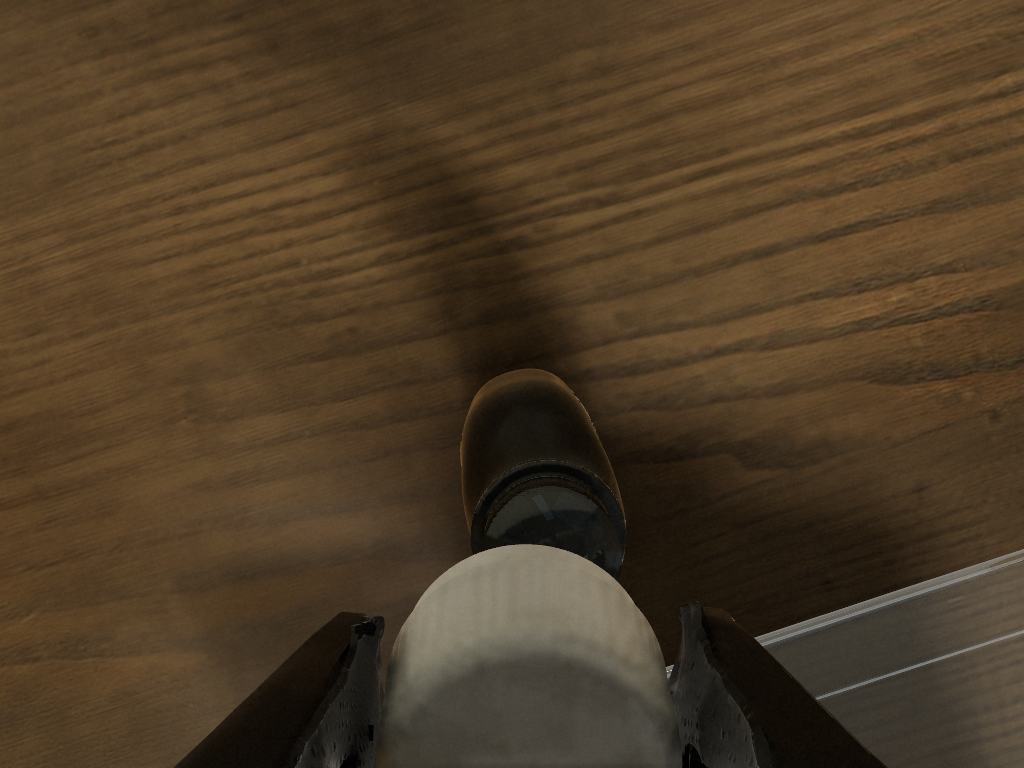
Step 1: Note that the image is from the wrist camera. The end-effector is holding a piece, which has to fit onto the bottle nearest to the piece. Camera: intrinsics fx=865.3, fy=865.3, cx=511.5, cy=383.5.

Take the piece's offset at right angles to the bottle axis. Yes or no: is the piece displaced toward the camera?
Yes
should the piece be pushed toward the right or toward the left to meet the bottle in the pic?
toward the right
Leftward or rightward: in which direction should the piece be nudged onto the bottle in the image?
Rightward
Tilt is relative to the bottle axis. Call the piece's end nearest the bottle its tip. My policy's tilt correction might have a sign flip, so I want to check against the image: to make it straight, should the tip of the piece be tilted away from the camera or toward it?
The tip should be tilted away from the camera.
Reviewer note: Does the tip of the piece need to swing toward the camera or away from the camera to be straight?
The tip needs to swing 8° away from the camera.
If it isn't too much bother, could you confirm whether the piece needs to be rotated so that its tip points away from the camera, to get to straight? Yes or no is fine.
Yes
